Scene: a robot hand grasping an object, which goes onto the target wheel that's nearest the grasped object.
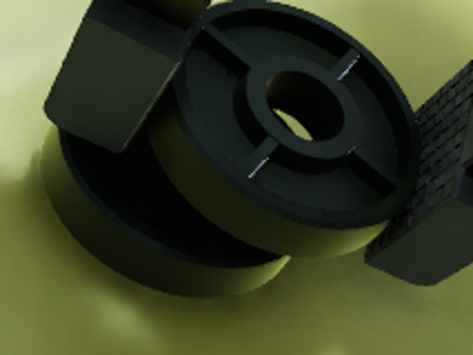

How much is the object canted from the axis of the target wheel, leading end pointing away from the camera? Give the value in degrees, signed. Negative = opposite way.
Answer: 5

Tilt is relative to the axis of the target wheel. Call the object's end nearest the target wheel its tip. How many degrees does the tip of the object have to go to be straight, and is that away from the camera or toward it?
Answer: 5°, toward the camera

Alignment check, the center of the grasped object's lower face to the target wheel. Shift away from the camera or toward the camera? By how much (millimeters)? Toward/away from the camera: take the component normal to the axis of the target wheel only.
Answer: Toward, 1.7 mm

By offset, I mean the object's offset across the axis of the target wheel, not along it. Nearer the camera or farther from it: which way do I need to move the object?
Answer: Nearer the camera.

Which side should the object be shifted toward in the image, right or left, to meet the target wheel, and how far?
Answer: Left, 5.7 mm
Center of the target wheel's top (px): [199, 152]
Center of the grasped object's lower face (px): [277, 142]
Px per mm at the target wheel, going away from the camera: 6.9
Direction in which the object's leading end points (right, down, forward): [-0.55, 0.53, 0.64]
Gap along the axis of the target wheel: 5.3 mm
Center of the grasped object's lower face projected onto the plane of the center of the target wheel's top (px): [254, 174]
